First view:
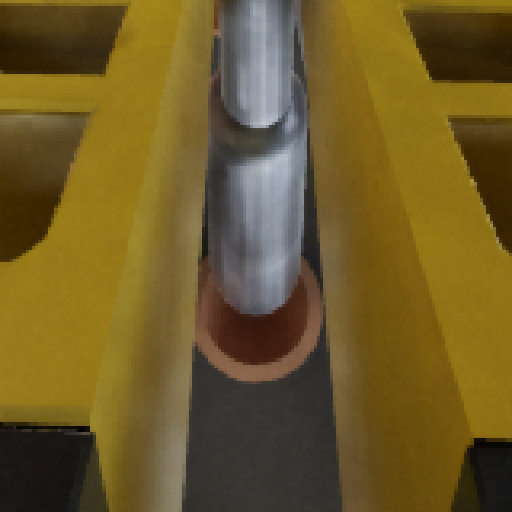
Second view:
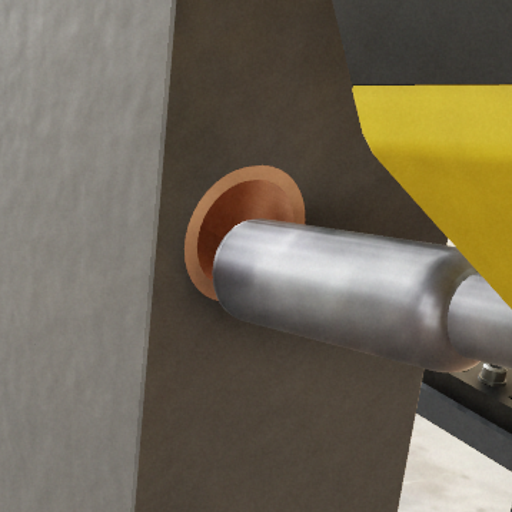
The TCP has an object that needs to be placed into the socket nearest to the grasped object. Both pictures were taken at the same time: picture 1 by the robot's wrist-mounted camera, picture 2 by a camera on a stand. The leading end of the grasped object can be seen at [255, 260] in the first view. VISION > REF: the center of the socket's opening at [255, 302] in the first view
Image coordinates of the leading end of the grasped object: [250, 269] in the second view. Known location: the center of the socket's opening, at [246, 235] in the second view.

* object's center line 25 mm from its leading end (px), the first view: [252, 159]
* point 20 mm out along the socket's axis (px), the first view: [254, 189]
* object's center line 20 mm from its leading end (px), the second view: [354, 289]
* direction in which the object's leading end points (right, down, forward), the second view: [-0.61, -0.17, 0.77]
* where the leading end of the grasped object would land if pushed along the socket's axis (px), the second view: [241, 264]
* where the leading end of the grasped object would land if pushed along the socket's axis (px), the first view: [255, 271]
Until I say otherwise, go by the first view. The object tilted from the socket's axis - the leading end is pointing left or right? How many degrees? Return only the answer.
right, 1°
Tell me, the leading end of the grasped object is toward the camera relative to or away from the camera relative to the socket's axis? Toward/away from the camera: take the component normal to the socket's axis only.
away
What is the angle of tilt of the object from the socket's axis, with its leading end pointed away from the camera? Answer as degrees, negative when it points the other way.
13
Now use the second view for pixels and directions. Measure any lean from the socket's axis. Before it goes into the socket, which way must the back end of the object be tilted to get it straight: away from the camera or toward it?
The back end must be tilted 5° away from the camera.
